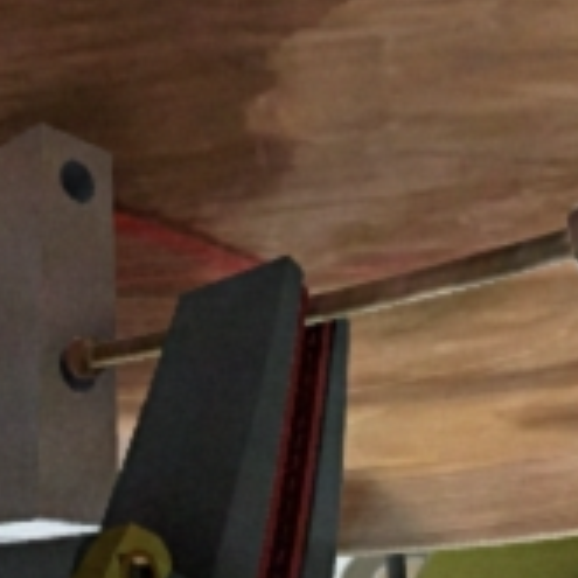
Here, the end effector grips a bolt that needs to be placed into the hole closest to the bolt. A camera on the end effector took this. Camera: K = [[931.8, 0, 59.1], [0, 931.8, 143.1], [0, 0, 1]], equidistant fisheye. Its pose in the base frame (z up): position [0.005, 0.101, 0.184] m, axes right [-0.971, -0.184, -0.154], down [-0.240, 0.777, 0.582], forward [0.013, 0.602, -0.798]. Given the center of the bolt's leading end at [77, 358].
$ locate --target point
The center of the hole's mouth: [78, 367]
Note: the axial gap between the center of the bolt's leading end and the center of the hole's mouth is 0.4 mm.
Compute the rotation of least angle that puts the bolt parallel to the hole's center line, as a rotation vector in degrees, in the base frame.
[3, -2, 2]
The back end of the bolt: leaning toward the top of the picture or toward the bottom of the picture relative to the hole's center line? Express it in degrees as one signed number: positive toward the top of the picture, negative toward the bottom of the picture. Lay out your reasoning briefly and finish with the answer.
Leading end at [77, 358]
50 mm back along its center line: [276, 317]
If it were straight, that would be at [274, 295]
The difference has a component of 21.6 px toward the bottom of the picture
At about 5.89 px/mm, that's 21.6 / 5.89 = 3.7 mm
Its back end leans asin(3.7 / 50) = 4° that way, so its leading end points toward the top of the picture
Final answer: -4
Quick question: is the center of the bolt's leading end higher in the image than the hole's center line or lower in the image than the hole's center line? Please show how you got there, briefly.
Leading end at [77, 358], hole at [78, 367]
Gap along the axis ≈ 0.4 mm
Pushed straight in, it lands at [76, 359]
Its miss has a component of 9.2 px toward the top of the picture
Scale that way ≈ 4.86 px/mm
Offset = 9.2 / 4.86 = 1.9 mm
Final answer: higher
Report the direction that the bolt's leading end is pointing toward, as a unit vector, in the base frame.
[0.58, 0.77, -0.28]
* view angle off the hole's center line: 44°
